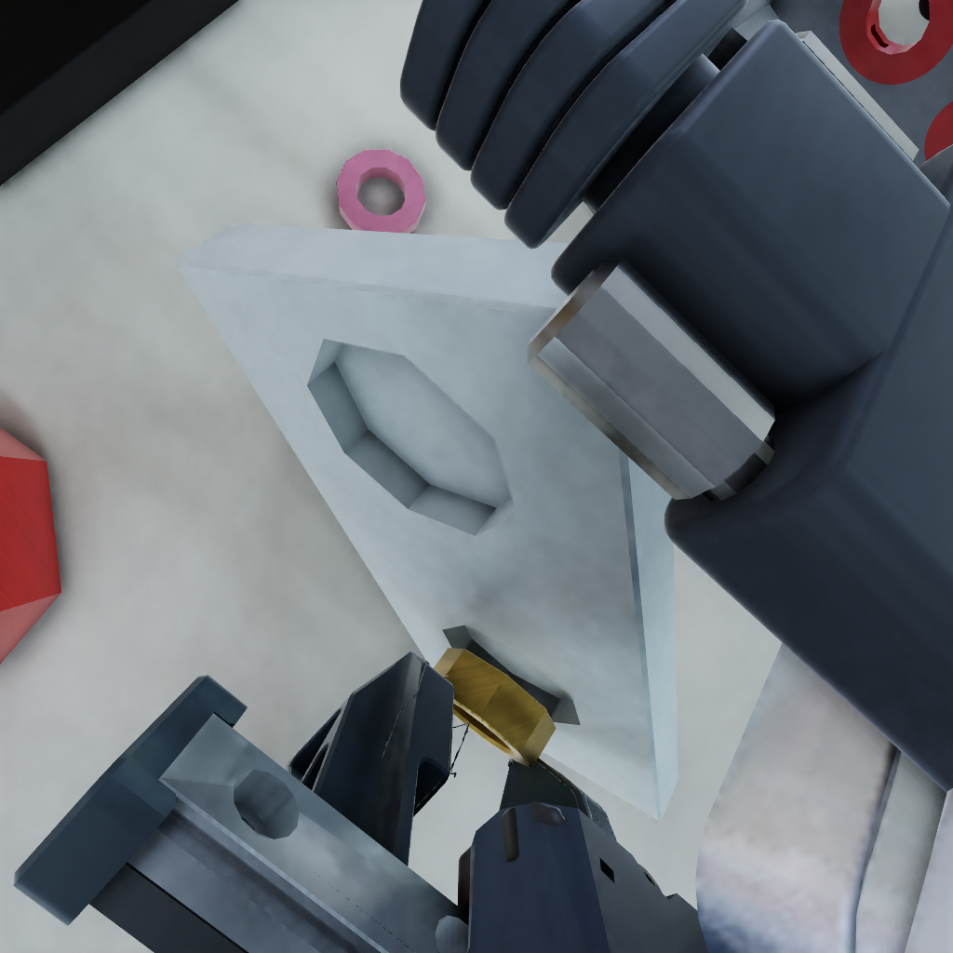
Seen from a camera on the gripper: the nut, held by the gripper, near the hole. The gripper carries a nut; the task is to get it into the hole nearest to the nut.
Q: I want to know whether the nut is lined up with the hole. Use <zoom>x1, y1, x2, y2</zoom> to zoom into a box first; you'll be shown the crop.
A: <zoom>400, 530, 690, 820</zoom>
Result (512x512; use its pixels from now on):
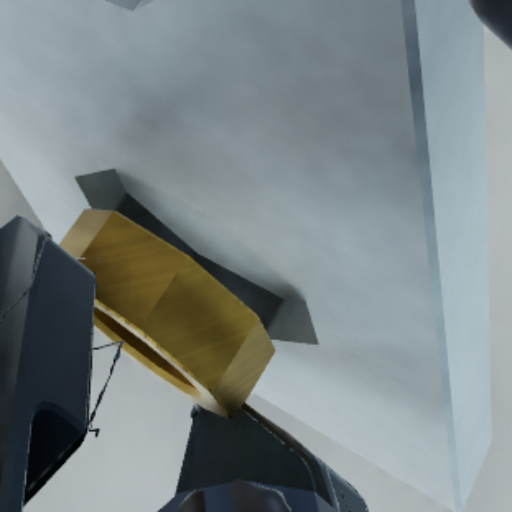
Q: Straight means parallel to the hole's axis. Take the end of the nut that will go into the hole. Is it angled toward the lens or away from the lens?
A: Toward the lens
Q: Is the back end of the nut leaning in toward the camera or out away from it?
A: away
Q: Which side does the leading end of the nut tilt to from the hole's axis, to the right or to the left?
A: right
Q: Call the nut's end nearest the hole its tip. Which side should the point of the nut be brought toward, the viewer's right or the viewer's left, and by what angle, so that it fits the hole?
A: The viewer's left, 2°
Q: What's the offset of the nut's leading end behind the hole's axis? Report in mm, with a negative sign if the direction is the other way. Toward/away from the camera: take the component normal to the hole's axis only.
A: 4.5
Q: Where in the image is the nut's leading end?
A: (178, 276)
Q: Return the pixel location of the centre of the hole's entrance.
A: (192, 258)
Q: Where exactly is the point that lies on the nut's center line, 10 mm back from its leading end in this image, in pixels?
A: (132, 345)
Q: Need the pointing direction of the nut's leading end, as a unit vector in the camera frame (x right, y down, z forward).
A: [0.58, -0.71, 0.41]
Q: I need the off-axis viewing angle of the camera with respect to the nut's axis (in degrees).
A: 80
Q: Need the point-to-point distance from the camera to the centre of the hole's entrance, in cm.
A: 13.8 cm
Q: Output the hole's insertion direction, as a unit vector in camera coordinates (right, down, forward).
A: [0.55, -0.68, 0.48]
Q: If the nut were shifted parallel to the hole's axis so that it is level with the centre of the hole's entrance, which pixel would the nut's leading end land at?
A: (185, 265)
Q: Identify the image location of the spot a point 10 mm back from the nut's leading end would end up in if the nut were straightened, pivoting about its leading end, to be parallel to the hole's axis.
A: (135, 346)
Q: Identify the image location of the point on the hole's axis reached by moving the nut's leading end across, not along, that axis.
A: (185, 269)
